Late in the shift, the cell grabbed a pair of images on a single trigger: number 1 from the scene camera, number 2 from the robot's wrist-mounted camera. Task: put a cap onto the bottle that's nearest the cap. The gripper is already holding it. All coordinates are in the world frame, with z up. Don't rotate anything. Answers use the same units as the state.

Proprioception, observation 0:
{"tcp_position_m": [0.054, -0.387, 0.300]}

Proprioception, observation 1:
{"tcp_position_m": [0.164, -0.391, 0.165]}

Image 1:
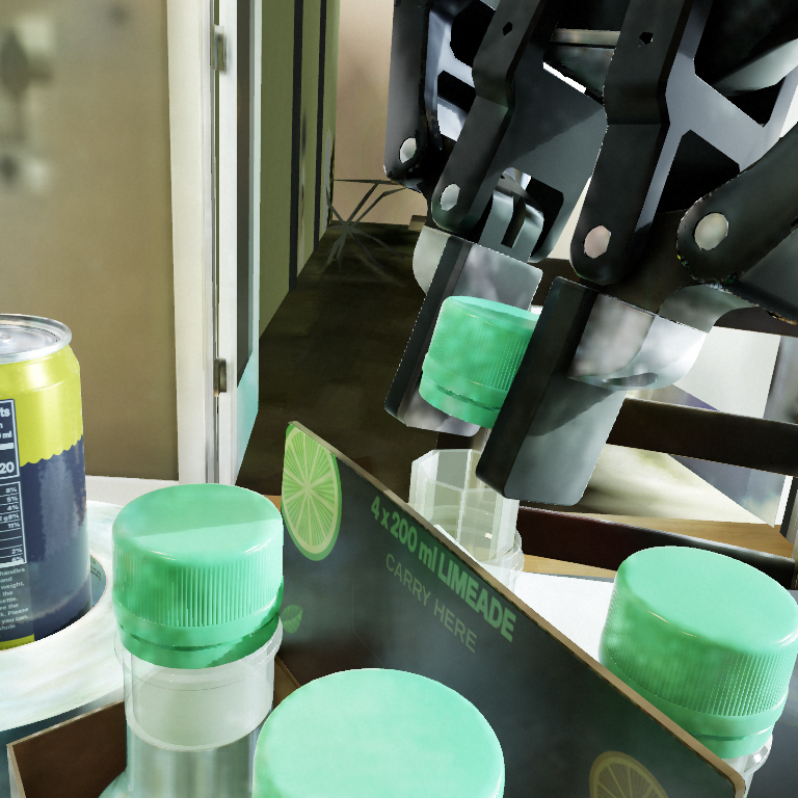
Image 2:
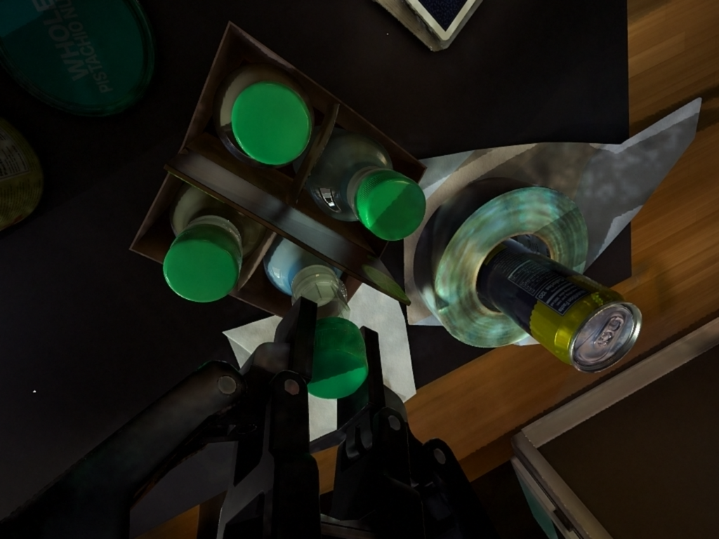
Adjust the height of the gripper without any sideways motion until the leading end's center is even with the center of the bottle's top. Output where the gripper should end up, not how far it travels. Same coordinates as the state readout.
[0.164, -0.391, 0.154]

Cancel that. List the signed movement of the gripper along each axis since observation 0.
[0.110, -0.004, -0.135]
